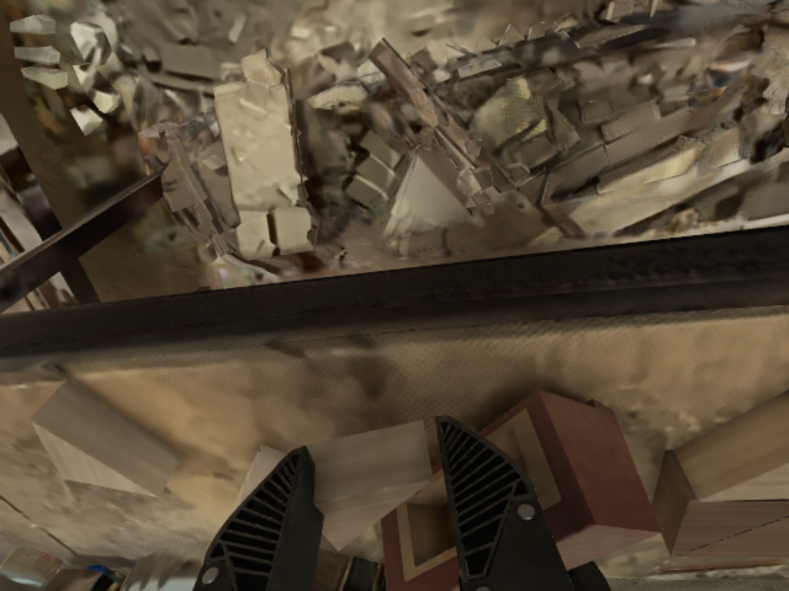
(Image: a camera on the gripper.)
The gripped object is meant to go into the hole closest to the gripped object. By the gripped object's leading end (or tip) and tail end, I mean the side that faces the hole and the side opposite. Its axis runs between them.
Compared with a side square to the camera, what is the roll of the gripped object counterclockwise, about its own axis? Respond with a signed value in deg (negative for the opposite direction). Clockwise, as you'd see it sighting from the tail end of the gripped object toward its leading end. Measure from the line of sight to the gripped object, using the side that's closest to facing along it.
28

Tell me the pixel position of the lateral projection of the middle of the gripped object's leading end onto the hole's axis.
(406, 494)

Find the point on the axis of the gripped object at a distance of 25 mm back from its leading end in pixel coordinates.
(323, 479)

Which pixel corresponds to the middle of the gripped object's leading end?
(378, 489)

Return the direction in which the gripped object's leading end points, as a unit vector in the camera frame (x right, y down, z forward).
[0.83, 0.35, 0.43]

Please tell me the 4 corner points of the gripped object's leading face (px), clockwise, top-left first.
(337, 496), (422, 420), (433, 479), (338, 551)

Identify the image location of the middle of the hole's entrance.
(461, 501)

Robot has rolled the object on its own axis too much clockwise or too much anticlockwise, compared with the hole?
anticlockwise

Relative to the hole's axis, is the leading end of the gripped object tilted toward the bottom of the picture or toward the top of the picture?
down

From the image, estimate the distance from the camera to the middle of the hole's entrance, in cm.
19.2 cm

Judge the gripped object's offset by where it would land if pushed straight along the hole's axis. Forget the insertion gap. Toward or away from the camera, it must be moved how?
Toward the camera

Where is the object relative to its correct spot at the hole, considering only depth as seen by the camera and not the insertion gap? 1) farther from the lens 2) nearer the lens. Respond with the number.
1

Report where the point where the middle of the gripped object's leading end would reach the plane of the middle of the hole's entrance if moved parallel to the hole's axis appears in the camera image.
(430, 496)

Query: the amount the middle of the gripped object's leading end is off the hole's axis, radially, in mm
20.7 mm
